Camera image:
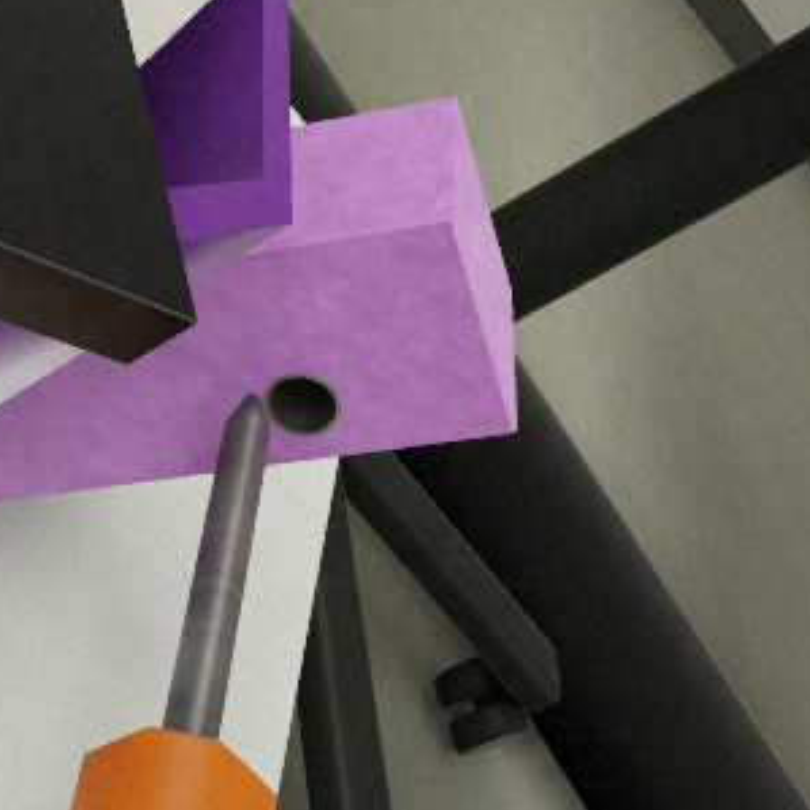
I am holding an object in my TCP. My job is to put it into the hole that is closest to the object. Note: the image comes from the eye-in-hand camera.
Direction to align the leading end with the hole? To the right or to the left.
right
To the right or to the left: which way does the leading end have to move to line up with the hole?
right
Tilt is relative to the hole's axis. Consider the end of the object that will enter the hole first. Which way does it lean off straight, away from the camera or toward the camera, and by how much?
Toward the camera, 3.7°
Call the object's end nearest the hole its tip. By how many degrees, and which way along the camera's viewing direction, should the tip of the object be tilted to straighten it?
3.7° away from the camera
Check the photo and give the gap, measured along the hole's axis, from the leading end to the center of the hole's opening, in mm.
2.5
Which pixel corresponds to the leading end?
(253, 398)
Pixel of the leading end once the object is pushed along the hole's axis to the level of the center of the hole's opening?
(256, 382)
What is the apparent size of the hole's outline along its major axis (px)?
68
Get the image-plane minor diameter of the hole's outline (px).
54
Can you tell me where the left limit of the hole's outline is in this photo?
(268, 398)
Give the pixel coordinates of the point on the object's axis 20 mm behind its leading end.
(225, 546)
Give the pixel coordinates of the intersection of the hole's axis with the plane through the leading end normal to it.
(299, 420)
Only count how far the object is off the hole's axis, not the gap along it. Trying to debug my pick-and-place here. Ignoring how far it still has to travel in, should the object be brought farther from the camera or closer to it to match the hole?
Farther
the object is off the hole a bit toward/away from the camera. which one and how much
toward, 1.7 mm
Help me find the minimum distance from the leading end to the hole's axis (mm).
5.6
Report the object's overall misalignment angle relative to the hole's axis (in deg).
3.7
